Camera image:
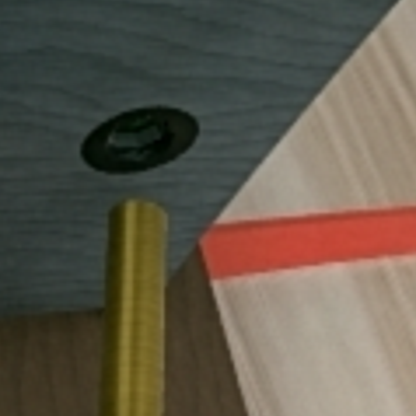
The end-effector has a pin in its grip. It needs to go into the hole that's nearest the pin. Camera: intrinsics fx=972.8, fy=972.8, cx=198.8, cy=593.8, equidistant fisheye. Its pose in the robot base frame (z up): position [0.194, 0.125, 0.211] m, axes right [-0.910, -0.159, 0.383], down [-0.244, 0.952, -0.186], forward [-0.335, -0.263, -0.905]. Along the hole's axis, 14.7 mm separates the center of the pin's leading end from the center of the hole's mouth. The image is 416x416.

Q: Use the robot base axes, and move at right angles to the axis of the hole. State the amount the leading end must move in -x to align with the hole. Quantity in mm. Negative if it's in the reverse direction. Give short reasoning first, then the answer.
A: Move right ≈ 2.9 mm, along [-0.82, -0.36, 0.45]
Move away from the camera ≈ 4.7 mm, along [-0.41, -0.19, -0.89]
x: 2.9 × -0.82 + 4.7 × -0.41 = -4.3 mm
=> 4.3

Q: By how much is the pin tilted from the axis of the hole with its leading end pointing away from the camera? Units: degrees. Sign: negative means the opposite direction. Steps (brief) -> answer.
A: If it were straight, the pin would be seen about 62° from end-on
It's seen about 55° from end-on
Its back end leans 62 - 55 = 7° toward the camera, so its leading end points away from the camera
=> 7

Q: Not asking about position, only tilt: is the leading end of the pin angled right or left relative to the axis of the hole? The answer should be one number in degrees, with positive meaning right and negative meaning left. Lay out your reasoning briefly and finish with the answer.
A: Leading end at (137,213)
20 mm back along its center line: (132,339)
If it were straight, that would be at (168,342)
The difference has a component of 33.1 px left
At about 7.67 px/mm, that's 33.1 / 7.67 = 4.3 mm
Its back end leans asin(4.3 / 20) = 12° that way, so its leading end points right
=> 12

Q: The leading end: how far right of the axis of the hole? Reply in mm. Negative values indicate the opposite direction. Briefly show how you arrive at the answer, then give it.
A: Leading end at (137,213), hole at (140,140)
Gap along the axis ≈ 14.7 mm
Pushed straight in, it lands at (117,128)
Its miss has a component of 19.9 px left
Scale that way ≈ 6.86 px/mm
Offset = 19.9 / 6.86 = 2.9 mm
=> -2.9

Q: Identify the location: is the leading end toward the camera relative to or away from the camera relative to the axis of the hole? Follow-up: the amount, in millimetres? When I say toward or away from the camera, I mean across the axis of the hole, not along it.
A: toward, 4.7 mm

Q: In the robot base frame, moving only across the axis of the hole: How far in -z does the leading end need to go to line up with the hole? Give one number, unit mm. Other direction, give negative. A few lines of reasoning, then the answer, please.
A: Move right ≈ 2.9 mm, along [-0.82, -0.36, 0.45]
Move away from the camera ≈ 4.7 mm, along [-0.41, -0.19, -0.89]
z: 2.9 × 0.45 + 4.7 × -0.89 = -2.9 mm
=> 2.9

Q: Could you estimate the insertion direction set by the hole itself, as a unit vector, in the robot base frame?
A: [0.41, -0.91, 0.01]

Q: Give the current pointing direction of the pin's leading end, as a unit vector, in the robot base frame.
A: [0.16, -0.99, -0.01]

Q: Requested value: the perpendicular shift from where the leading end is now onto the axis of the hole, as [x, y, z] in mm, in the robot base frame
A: [-4.3, -1.9, -2.9]

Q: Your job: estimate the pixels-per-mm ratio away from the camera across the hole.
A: 3.5
